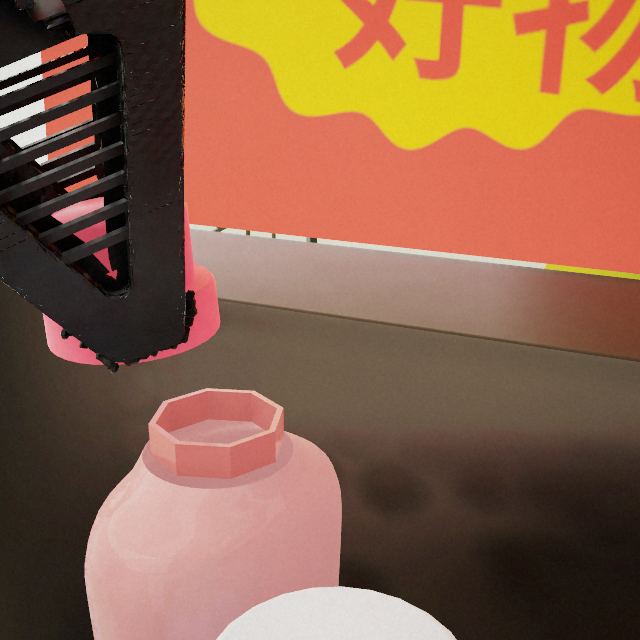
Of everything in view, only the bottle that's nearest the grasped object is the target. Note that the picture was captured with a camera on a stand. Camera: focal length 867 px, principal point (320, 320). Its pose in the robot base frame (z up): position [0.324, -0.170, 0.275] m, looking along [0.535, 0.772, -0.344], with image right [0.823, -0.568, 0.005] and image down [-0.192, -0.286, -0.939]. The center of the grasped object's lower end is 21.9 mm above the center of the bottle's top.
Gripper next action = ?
Tilt the grasped object's top 3° to the right, pivoting on its leading end. Move the grasped object 16.8 mm to the right. Then slide it straight on.
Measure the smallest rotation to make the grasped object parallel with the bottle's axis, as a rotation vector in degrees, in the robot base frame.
[1, 3, 0]
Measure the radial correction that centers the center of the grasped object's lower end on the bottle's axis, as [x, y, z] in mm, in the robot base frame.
[15.4, -6.7, 0.0]
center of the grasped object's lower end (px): (135, 330)
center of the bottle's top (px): (217, 415)
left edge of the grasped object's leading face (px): (48, 339)
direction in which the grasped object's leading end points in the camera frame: [0.05, 0.93, 0.36]
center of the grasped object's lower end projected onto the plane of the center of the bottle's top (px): (142, 421)
